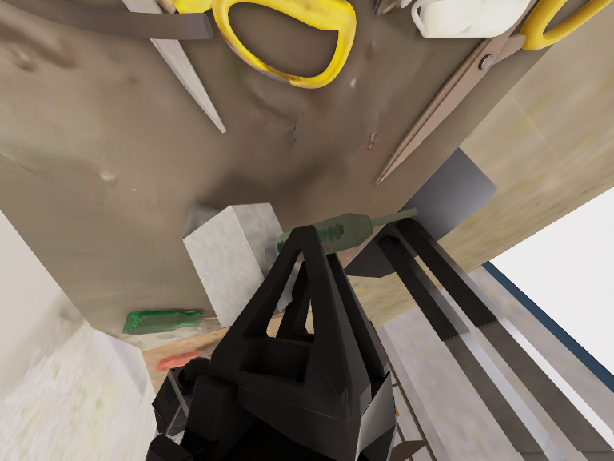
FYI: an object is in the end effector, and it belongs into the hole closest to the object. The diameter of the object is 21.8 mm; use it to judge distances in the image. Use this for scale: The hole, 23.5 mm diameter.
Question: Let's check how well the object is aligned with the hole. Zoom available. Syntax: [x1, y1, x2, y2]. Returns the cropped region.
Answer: [200, 140, 400, 340]
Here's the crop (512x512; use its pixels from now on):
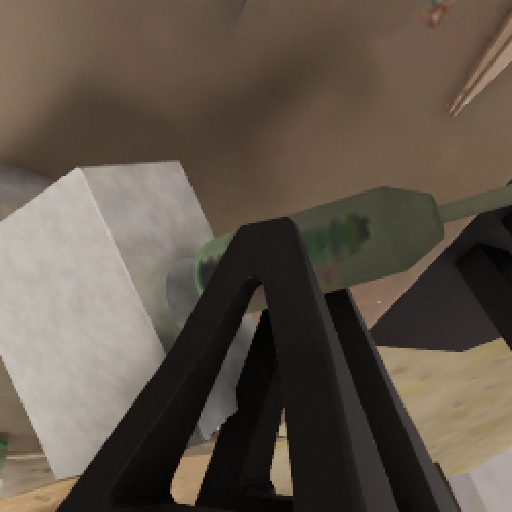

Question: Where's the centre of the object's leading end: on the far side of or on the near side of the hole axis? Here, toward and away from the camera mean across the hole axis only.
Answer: far side

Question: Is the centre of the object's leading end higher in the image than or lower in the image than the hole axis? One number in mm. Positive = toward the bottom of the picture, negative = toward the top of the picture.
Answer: -2.9

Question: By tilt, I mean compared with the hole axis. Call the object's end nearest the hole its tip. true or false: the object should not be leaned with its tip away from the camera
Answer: false

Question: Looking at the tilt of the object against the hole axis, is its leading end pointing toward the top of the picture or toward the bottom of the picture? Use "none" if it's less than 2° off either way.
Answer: up

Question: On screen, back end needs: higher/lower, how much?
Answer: Higher, 7°
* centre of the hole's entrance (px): (198, 299)
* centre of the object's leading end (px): (215, 280)
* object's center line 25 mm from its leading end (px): (298, 256)
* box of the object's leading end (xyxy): [191, 243, 237, 318]
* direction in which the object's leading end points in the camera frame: [-0.87, 0.28, 0.41]
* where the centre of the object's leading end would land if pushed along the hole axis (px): (201, 286)
